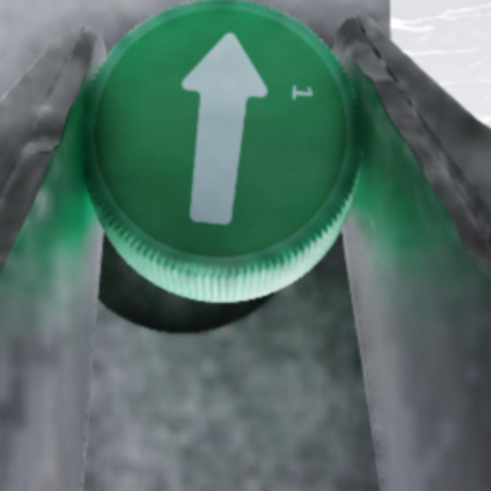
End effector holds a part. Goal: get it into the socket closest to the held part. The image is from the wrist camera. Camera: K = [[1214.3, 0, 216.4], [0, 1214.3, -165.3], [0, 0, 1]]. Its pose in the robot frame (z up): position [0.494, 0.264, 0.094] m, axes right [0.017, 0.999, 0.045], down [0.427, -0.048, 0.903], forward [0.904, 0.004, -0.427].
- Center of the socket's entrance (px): (184, 194)
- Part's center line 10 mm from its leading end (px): (220, 135)
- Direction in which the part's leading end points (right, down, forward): [0.02, 0.51, 0.86]
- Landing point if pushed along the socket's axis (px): (224, 189)
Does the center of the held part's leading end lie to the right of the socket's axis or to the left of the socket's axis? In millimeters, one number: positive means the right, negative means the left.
5
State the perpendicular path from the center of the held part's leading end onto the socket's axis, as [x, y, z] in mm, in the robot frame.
[0.0, -5.1, 0.3]
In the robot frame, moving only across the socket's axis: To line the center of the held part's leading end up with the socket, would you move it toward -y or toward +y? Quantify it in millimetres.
-y, 5 mm
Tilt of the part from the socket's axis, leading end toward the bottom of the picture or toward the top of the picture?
Down
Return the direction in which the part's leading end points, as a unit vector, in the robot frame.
[1.00, 0.00, 0.09]
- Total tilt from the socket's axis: 5 deg
